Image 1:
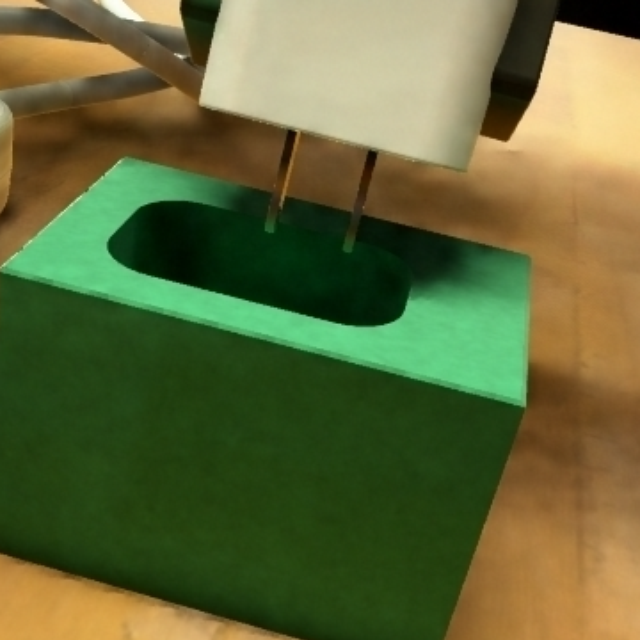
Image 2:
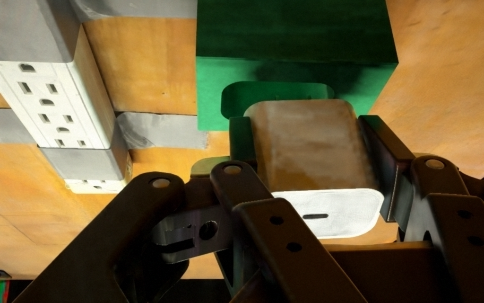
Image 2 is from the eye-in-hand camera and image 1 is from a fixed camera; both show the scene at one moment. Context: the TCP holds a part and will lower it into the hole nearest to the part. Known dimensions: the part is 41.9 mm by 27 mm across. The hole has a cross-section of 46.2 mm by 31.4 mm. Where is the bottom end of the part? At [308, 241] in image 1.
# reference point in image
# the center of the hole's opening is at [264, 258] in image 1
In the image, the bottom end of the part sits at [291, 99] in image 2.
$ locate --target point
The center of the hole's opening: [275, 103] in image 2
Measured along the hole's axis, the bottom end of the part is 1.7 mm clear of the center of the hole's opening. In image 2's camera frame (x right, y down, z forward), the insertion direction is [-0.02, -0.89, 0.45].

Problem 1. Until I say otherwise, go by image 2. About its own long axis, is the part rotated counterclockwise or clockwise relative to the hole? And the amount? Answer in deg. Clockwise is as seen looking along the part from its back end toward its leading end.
Counterclockwise, 3°

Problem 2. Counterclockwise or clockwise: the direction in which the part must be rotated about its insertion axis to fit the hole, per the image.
clockwise

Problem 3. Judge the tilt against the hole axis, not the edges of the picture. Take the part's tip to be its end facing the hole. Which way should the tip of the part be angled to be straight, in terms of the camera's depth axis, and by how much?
Toward the camera, 16°

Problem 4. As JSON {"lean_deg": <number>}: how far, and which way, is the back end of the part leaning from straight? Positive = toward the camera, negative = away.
{"lean_deg": 16}

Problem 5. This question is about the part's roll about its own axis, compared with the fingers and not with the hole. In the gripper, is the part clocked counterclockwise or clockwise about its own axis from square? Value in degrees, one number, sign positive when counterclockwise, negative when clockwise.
+1

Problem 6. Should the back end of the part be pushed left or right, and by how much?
Left, 4°

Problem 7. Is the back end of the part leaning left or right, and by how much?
Right, 4°

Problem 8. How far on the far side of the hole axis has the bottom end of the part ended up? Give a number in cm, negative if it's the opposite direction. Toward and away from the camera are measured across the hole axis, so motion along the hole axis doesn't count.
-0.54
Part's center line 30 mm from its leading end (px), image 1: [357, 48]
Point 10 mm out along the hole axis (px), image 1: [275, 198]
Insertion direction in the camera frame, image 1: [-0.17, 0.83, 0.54]
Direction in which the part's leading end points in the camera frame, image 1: [-0.24, 0.93, 0.28]
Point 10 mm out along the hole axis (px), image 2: [277, 124]
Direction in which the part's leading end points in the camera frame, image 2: [-0.06, -0.73, 0.68]
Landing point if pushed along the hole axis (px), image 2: [291, 95]
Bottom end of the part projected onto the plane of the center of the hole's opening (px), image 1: [306, 251]

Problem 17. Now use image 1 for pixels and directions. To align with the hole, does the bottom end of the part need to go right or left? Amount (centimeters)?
Left, 0.63 cm

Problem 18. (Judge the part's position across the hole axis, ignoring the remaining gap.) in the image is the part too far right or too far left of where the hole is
too far right
